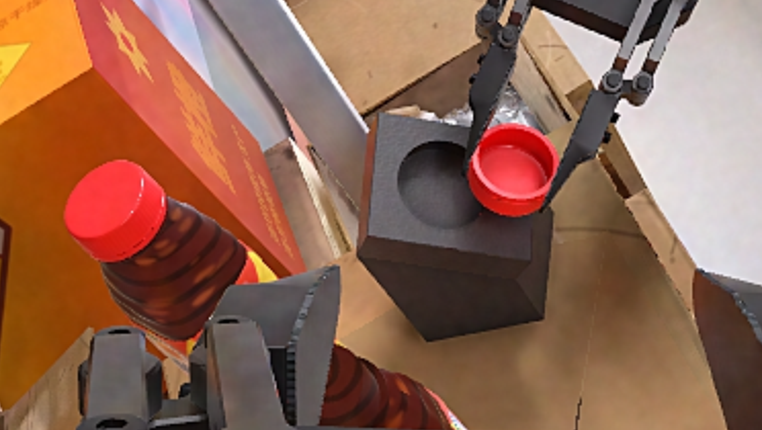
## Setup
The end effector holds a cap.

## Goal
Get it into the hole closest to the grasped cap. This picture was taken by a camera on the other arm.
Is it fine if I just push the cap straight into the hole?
No. Tilt the cap's back end 5 degrees right and 8 degrees toward the bottom of the picture, pivoting on its leading end. Shift the cap 26.4 mm left and 3.4 mm toward the top of the picture. Then guide it straight in.
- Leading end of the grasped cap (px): (509, 180)
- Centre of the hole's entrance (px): (443, 184)
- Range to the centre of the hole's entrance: 66.4 cm
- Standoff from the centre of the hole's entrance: 18.5 mm
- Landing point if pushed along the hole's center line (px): (498, 194)
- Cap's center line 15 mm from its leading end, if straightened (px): (518, 168)
